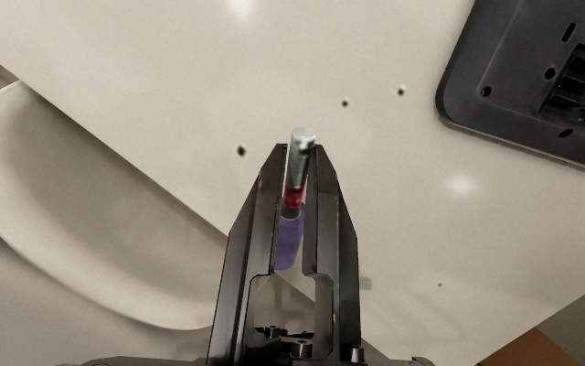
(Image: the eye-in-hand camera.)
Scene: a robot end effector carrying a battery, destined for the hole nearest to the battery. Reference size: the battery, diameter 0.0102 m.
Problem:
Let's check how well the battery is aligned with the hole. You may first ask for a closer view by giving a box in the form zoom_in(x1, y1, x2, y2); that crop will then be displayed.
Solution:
zoom_in(230, 130, 340, 240)
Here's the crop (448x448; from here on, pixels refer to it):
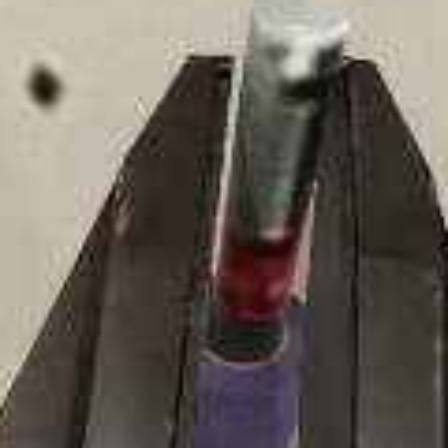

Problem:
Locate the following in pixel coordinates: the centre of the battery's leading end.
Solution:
x=250, y=297

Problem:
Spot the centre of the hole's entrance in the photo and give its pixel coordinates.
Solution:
x=240, y=329

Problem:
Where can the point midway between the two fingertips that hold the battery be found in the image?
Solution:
x=291, y=63

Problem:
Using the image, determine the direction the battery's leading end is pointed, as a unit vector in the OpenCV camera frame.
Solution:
[-0.12, 0.71, 0.69]

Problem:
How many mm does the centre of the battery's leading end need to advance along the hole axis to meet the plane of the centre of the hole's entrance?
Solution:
5 mm

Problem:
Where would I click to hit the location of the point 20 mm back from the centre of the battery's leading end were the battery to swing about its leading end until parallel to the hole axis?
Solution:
x=274, y=184

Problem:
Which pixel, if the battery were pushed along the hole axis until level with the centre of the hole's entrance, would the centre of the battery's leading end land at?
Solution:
x=245, y=320

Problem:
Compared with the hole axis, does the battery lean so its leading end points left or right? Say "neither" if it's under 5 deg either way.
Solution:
neither
